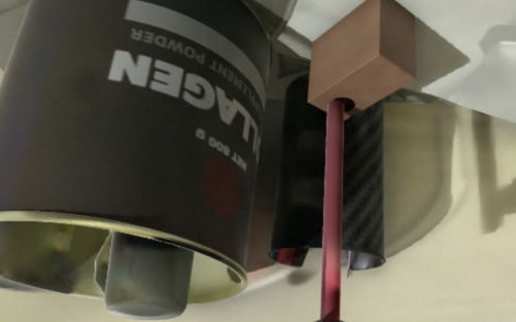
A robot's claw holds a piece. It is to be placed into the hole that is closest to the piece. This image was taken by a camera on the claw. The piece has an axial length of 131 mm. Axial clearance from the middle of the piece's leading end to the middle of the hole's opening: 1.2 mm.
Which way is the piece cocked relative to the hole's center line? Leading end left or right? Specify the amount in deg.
left, 1.3 degrees
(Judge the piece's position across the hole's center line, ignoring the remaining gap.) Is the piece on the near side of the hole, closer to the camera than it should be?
Yes
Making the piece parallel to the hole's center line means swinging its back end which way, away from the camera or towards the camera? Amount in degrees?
away, 0.5 degrees
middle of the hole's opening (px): (342, 104)
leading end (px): (335, 103)
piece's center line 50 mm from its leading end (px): (333, 189)
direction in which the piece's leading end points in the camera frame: [0.04, -0.92, 0.38]
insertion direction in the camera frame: [0.06, -0.92, 0.38]
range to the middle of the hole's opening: 28.4 cm
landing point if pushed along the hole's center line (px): (336, 101)
